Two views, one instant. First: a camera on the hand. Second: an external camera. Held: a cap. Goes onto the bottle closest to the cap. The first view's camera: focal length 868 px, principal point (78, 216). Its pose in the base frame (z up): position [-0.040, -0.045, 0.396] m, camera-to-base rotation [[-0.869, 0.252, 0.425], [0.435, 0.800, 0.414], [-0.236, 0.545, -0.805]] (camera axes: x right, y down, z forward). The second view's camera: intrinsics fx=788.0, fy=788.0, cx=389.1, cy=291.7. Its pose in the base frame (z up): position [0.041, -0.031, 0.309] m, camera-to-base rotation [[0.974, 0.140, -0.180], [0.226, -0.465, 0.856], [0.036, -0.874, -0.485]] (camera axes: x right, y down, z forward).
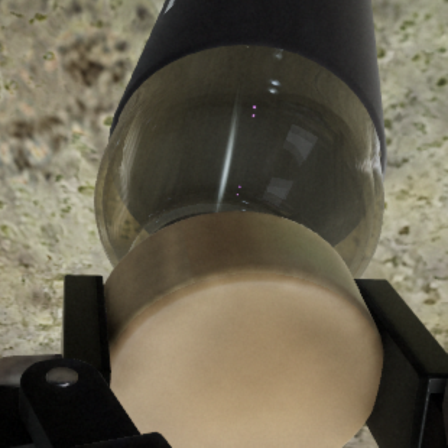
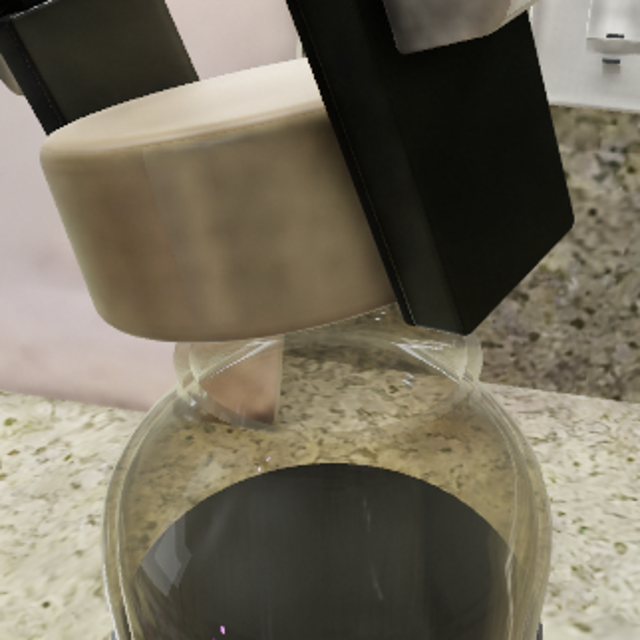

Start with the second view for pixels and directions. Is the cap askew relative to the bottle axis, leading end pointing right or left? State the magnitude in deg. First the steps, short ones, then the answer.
Leading end at (302, 255)
20 mm back along its center line: (261, 95)
If it were straight, that would be at (299, 96)
The difference has a component of 38.2 px left
At about 8.89 px/mm, that's 38.2 / 8.89 = 4.3 mm
Its tail end leans asin(4.3 / 20) = 12° that way, so its leading end points right
Final answer: 12° right
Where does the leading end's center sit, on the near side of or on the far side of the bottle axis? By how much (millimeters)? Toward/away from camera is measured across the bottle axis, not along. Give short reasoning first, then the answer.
The second view: leading end at (302, 255), bottle at (330, 343)
The first view: leading end at (223, 317), bottle at (220, 285)
Let g be the gap along the axis, d the offset away from the second view's camera, and s the offset to the right in the second view
s ≈ -3.5 mm
In the second view it looks 10.9 mm out along the axis: 0.84 g + 0.54 d + 0.01 s = 10.9
In the first view it looks 1.5 mm across the axis (right is positive): 0.73 d - 0.68 s = 1.5
Solving: g = 13.8 mm, d = -1.2 mm
Final answer: 1.2 mm to the near side
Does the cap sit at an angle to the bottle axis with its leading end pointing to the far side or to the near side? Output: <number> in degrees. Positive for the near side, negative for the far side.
7
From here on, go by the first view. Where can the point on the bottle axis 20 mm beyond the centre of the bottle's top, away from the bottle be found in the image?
(209, 349)
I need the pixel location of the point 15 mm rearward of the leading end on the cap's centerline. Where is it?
(235, 368)
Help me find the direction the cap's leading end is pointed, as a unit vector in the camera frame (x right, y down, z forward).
[-0.01, -0.51, 0.86]
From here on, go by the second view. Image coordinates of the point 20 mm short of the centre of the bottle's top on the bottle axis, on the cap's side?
(330, 206)
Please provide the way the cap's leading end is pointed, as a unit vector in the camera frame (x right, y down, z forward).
[0.19, 0.91, 0.38]
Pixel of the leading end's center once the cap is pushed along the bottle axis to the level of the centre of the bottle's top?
(304, 348)
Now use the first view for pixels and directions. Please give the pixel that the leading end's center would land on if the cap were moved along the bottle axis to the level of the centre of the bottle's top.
(229, 274)
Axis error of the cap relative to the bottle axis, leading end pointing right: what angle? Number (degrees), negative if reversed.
-14
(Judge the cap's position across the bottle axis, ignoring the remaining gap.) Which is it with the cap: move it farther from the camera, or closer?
Move it farther from the camera, 3.3 mm.
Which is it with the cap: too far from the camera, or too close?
Too close to the camera, 3.3 mm.
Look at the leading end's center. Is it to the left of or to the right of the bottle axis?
Right
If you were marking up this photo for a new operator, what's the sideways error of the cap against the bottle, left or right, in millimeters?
Right, 1.6 mm
